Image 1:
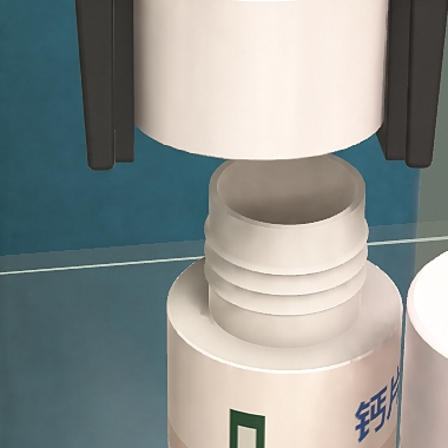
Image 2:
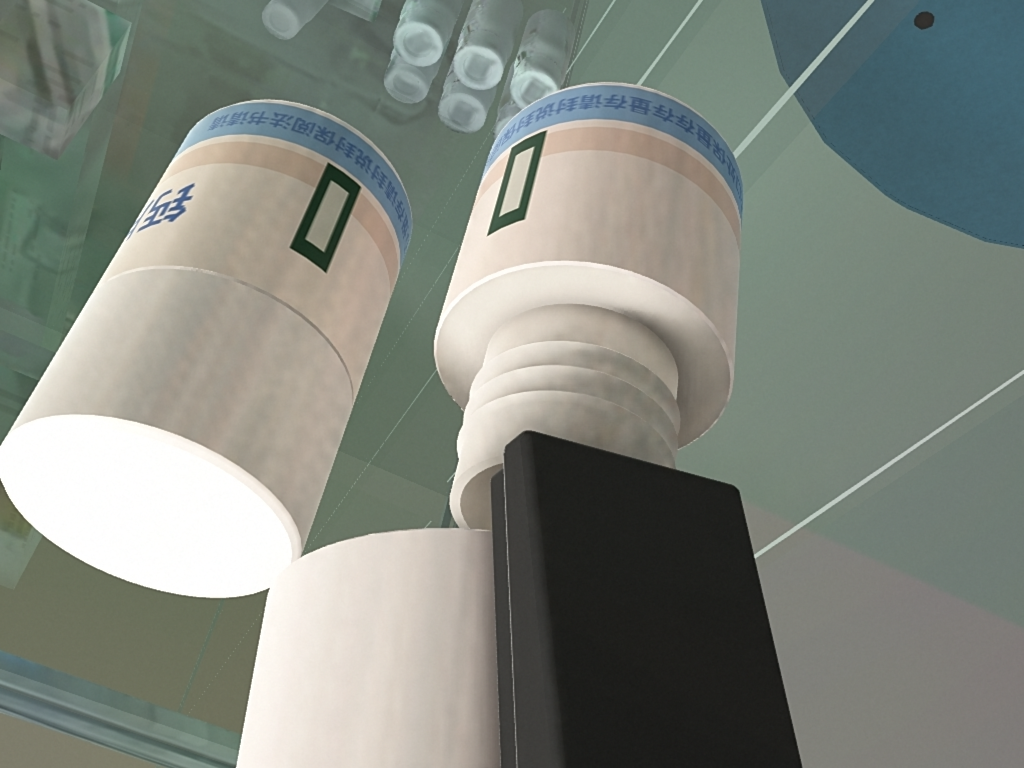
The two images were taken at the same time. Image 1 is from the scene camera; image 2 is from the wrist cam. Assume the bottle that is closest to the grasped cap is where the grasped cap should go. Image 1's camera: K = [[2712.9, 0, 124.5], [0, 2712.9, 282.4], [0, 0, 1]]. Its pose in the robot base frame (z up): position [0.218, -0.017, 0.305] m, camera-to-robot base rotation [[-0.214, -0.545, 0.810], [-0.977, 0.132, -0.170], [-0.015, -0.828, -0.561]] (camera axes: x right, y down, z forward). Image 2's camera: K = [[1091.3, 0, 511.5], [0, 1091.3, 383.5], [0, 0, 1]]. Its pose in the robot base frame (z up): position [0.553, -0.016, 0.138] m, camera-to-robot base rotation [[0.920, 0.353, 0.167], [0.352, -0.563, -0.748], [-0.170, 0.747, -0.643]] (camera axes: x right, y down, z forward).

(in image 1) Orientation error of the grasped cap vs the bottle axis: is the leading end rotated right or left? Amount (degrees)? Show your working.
Leading end at (256, 113)
10 mm back along its center line: (258, 54)
If it were straight, that would be at (257, 58)
The difference has a component of 0.2 px right
At about 6.39 px/mm, that's 0.2 / 6.39 = 0.0 mm
Its rear end leans asin(0.0 / 10) = 0° that way
Answer: 0 deg
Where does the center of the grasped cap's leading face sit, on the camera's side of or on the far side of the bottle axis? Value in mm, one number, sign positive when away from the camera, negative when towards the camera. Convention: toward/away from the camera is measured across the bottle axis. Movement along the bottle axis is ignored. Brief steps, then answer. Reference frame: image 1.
Image 1: leading end at (256, 113), bottle at (287, 186)
Image 2: leading end at (469, 619), bottle at (555, 518)
Let g be the gap along the axis, d the offset away from image 1's camera, and s the offset to the right in image 1
s ≈ -5.1 mm
In image 1 it looks 11.5 mm out along the axis: 0.85 g + 0.53 d = 11.5
In image 2 it looks -6.8 mm across the axis (right is positive): 0.84 d - 0.54 s = -6.8
Solving: g = 20.6 mm, d = -11.4 mm
Answer: -11.4
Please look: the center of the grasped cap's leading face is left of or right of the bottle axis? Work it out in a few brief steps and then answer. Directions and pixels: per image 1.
Leading end at (256, 113), bottle at (287, 186)
Gap along the axis ≈ 20.7 mm
Pushed straight on, it lands at (255, 223)
Its miss has a component of 31.2 px left
Scale that way ≈ 6.09 px/mm
Offset = 31.2 / 6.09 = 5.1 mm
Answer: Left
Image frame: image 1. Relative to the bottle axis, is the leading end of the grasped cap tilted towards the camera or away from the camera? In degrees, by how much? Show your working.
Leading end at (256, 113)
10 mm back along its center line: (258, 54)
If it were straight, that would be at (257, 58)
The difference has a component of 5.1 px away from the camera
At about 3.14 px/mm, that's 5.1 / 3.14 = 1.6 mm
Its rear end leans asin(1.6 / 10) = 9° that way, so its leading end points towards the camera
Answer: 9 deg towards
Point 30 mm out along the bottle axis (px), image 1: (290, 27)
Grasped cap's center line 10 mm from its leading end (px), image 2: (462, 717)
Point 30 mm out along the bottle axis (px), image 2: (513, 759)
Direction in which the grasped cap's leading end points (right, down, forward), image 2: [0.04, -0.82, 0.57]
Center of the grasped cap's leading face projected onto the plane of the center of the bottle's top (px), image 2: (504, 457)
